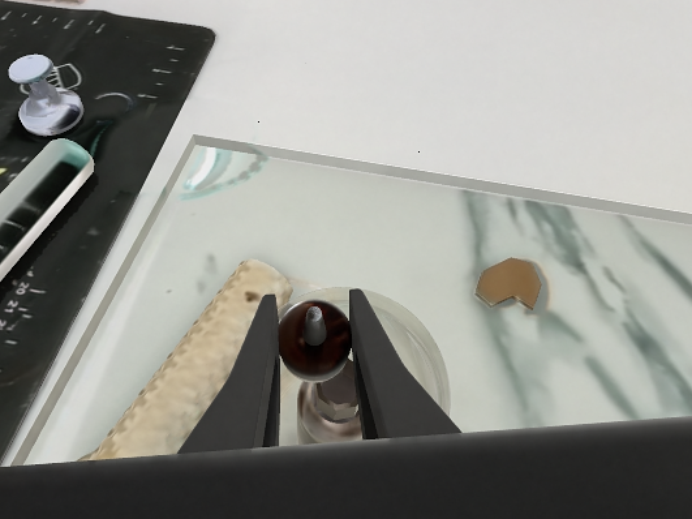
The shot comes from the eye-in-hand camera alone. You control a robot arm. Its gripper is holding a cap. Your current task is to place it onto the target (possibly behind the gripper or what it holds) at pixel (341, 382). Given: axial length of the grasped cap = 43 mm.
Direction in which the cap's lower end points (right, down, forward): [-0.01, 0.49, 0.87]
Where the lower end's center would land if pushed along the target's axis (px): [314, 360]
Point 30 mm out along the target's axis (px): [346, 343]
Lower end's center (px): [314, 345]

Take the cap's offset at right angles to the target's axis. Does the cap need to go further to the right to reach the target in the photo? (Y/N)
Y

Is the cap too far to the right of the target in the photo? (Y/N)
N
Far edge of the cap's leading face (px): [318, 309]
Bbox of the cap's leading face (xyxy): [279, 309, 349, 383]

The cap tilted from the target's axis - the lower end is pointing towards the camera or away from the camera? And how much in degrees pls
12° away
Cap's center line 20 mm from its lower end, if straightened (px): [316, 316]
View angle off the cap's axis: 9°

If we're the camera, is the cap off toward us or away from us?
away from us
